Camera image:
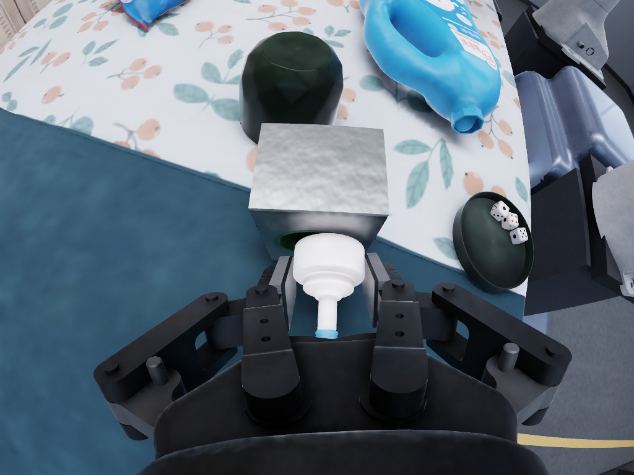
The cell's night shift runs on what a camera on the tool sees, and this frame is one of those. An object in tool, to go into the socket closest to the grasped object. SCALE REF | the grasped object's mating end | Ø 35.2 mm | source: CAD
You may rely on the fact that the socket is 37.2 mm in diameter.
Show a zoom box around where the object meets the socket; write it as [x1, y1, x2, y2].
[230, 170, 440, 380]
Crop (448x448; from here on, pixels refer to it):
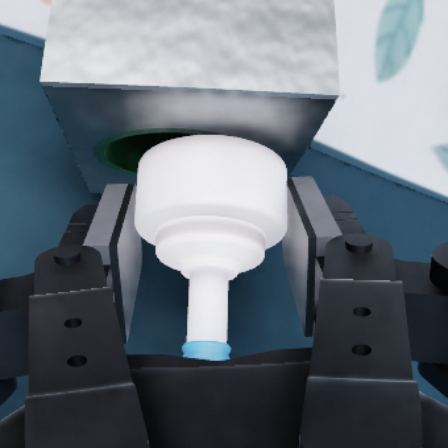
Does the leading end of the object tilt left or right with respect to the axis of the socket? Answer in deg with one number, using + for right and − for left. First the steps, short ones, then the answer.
Leading end at [212, 171]
30 mm back along its center line: [208, 293]
If it were straight, that would be at [208, 298]
The difference has a component of 0.2 px left
At about 4.5 px/mm, that's 0.2 / 4.5 = 0.0 mm
Its tail end leans asin(0.0 / 30) = 0° that way
Final answer: 0
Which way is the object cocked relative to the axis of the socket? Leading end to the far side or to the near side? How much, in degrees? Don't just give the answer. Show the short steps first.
If it were straight, the object would be seen about 74° from end-on
It's seen about 63° from end-on
Its tail end leans 74 - 63 = 11° to the near side, so its leading end points to the far side
Final answer: Far side, 11°
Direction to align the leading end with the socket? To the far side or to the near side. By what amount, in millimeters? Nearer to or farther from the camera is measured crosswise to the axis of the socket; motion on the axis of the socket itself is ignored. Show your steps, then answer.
Leading end at [212, 171], socket at [179, 158]
Gap along the axis ≈ 4.7 mm
Pushed straight in, it lands at [212, 152]
Its miss has a component of 6.8 px to the near side
Scale that way ≈ 1.26 px/mm
Offset = 6.8 / 1.26 = 5.4 mm
Final answer: Far side, 5.4 mm
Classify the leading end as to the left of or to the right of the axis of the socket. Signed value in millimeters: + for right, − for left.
8.1
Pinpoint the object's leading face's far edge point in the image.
[209, 202]
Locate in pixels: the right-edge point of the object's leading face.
[286, 174]
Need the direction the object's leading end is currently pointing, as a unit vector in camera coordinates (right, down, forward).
[0.04, -0.87, 0.50]
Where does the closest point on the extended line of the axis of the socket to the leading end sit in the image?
[178, 176]
